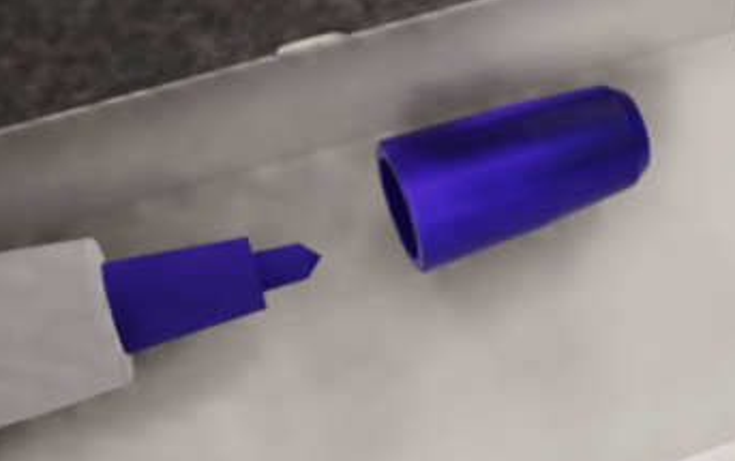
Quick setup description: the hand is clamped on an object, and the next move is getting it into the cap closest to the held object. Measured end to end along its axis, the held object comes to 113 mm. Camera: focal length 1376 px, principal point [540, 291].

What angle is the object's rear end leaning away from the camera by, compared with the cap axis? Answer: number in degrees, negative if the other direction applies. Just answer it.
2
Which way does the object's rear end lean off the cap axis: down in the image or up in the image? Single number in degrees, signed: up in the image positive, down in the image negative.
4
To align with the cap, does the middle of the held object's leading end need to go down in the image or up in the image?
Up
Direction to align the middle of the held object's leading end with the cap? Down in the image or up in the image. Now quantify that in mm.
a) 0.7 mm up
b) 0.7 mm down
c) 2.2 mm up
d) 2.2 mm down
c
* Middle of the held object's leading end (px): [321, 256]
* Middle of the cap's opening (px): [398, 208]
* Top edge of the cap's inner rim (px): [381, 156]
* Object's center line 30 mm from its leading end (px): [36, 329]
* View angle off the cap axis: 81°
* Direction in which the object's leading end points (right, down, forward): [0.95, -0.26, 0.20]
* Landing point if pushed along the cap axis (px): [406, 227]
